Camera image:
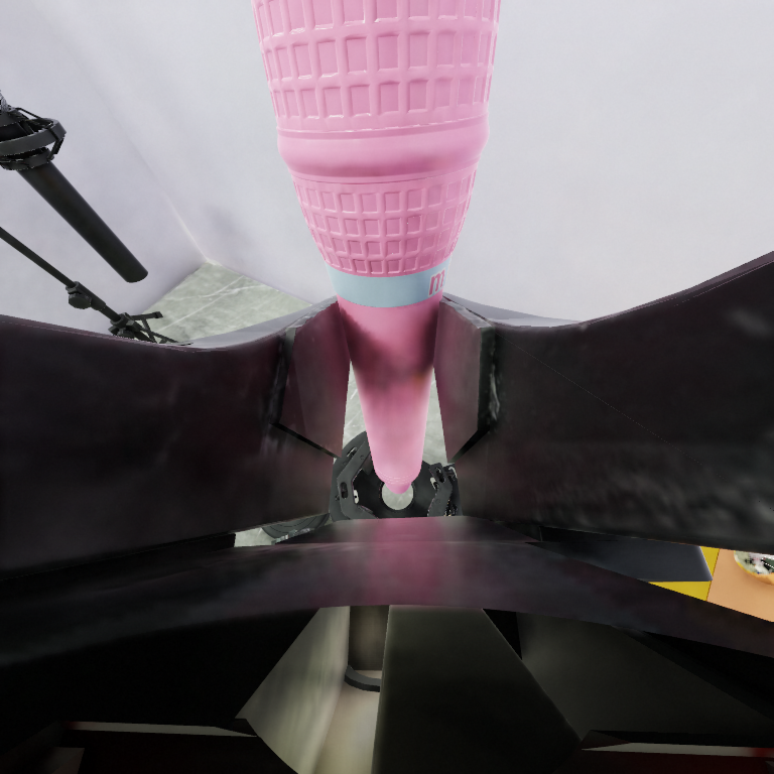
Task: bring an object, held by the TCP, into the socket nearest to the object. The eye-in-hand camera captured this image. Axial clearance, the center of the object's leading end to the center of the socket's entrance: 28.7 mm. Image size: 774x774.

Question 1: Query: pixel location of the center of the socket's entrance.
(396,492)
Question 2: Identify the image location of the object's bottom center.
(398,483)
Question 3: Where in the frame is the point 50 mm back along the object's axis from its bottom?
(397,453)
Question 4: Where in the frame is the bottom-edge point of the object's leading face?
(398,495)
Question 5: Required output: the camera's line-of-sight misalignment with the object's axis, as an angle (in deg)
22 deg
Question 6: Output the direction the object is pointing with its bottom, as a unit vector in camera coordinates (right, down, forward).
[0.05, 0.66, 0.75]
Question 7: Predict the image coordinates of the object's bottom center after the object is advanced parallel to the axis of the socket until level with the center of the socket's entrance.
(398,488)
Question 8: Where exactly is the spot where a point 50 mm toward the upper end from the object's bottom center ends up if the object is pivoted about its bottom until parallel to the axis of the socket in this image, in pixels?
(397,471)
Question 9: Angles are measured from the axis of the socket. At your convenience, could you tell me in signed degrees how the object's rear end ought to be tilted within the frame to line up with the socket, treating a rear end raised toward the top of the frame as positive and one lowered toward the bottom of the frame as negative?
-14°
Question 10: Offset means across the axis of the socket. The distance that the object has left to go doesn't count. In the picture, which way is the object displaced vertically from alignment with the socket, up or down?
Up
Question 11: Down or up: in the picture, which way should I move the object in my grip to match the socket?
down
